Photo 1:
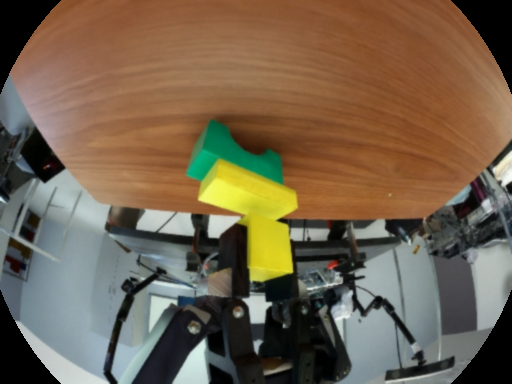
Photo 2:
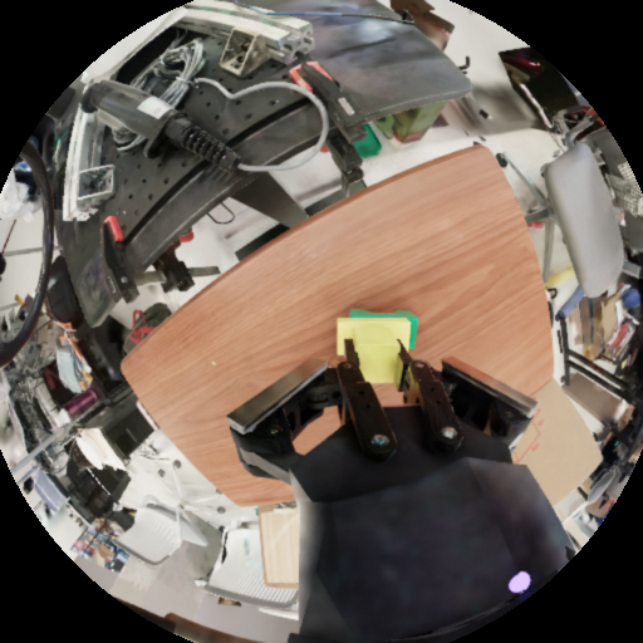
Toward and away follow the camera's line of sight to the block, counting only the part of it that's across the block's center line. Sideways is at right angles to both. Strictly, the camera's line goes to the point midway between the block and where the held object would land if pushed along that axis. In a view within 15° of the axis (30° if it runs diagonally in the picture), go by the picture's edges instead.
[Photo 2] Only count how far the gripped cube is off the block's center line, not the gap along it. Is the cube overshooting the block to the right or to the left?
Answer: left

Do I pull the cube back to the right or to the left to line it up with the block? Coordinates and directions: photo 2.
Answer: right

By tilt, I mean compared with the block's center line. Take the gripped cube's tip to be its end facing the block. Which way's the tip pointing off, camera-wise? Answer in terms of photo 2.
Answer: Toward the camera.
